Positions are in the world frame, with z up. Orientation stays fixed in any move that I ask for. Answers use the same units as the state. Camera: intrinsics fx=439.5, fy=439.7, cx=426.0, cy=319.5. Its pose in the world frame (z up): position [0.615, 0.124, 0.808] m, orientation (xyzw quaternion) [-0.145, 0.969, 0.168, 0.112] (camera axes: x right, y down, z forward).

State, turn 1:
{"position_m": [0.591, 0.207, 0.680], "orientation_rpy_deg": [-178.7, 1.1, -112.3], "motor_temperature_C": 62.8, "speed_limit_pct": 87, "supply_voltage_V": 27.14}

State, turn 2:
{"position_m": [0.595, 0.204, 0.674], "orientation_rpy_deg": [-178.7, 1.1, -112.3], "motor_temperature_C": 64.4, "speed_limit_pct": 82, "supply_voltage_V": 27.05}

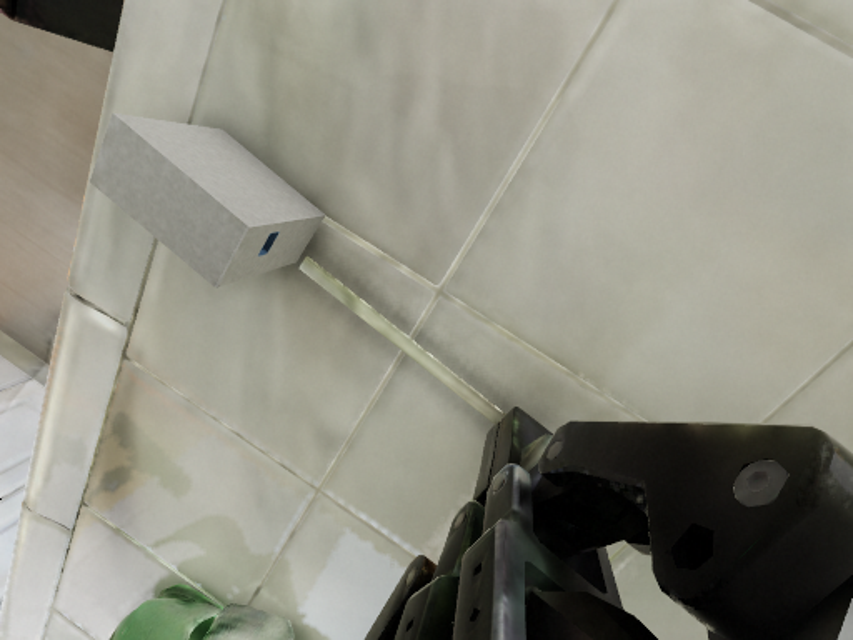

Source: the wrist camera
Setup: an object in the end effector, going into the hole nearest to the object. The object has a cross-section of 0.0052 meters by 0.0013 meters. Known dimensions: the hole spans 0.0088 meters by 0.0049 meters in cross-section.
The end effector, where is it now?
[0.595, 0.204, 0.674]
